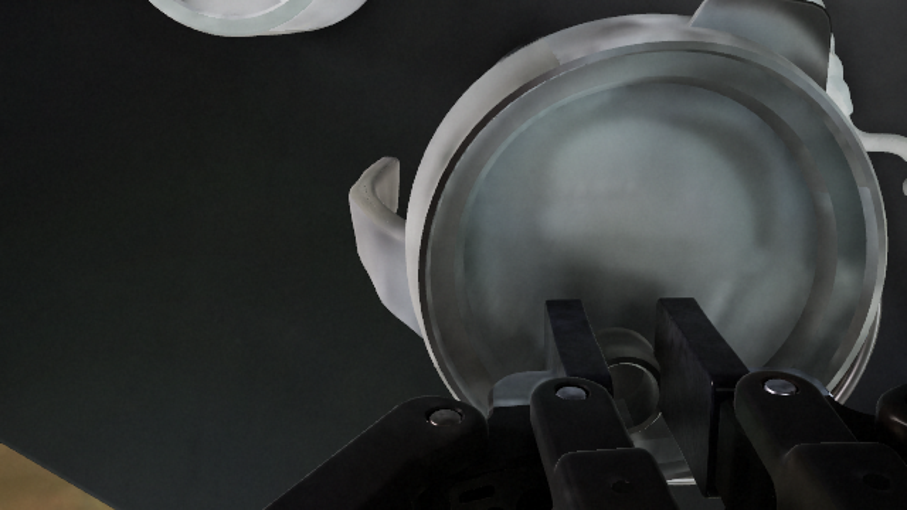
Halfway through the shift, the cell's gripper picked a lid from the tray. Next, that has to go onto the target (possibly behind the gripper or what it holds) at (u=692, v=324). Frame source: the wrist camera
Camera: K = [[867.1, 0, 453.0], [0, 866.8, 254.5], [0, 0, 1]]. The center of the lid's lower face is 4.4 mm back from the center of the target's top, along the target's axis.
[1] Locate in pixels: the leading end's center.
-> (629,244)
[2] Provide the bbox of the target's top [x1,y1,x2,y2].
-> [505, 140, 881, 486]
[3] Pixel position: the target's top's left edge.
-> (502,324)
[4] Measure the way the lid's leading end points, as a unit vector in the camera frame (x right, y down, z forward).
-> [-0.01, -0.31, 0.95]
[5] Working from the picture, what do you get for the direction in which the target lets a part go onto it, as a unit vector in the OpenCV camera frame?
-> [0.01, -0.32, 0.95]
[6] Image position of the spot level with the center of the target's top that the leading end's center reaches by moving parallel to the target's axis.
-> (625,238)
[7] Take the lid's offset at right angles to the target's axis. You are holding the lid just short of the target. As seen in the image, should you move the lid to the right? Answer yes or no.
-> Yes
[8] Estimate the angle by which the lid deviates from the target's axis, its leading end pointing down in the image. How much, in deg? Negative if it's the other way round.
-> 0
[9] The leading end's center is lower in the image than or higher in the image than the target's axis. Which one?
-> Higher
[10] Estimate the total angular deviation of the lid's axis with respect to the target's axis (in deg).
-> 1
